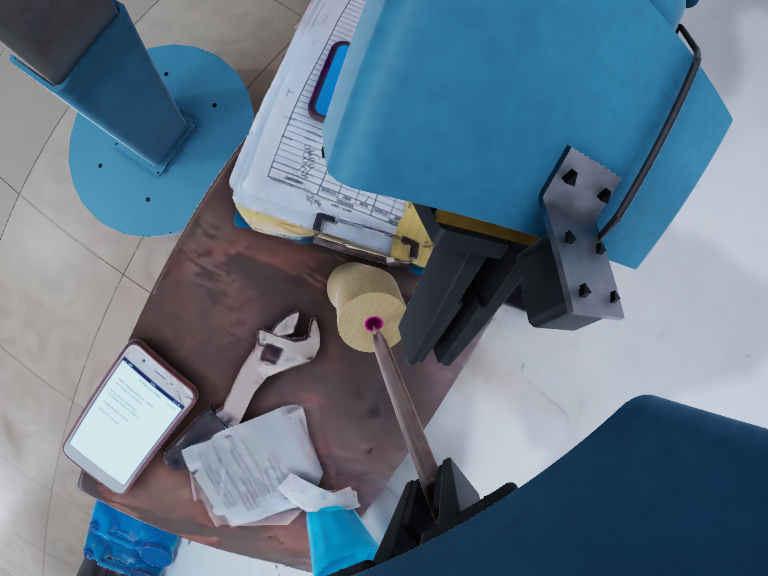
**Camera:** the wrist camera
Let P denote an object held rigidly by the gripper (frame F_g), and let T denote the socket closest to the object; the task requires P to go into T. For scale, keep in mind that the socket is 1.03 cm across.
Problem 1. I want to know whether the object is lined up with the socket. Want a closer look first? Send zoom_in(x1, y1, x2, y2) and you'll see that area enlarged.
zoom_in(330, 280, 430, 380)
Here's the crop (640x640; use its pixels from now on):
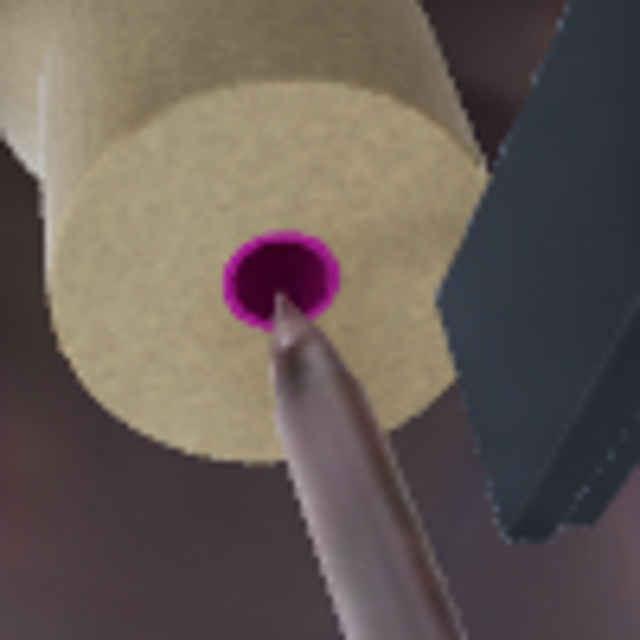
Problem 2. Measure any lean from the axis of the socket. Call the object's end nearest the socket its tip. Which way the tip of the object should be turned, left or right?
It should be turned to the right.
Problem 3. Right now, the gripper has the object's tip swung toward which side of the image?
Left
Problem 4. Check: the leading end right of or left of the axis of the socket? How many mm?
0 mm
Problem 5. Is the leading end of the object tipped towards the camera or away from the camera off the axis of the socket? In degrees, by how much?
towards, 1 deg
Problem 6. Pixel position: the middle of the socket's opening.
(281, 281)
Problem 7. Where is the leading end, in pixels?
(280, 296)
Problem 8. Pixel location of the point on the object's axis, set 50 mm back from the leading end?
(393, 604)
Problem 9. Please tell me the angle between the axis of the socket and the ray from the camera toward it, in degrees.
34 deg
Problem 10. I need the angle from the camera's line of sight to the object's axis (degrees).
35 deg
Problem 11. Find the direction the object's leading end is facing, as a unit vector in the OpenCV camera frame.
[-0.22, -0.46, 0.86]
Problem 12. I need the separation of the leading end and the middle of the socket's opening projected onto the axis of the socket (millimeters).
2 mm
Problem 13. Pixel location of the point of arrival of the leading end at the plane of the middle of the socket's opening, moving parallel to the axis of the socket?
(277, 285)
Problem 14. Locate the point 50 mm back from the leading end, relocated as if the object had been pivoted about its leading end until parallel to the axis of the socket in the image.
(349, 608)
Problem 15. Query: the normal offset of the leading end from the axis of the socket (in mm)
1 mm
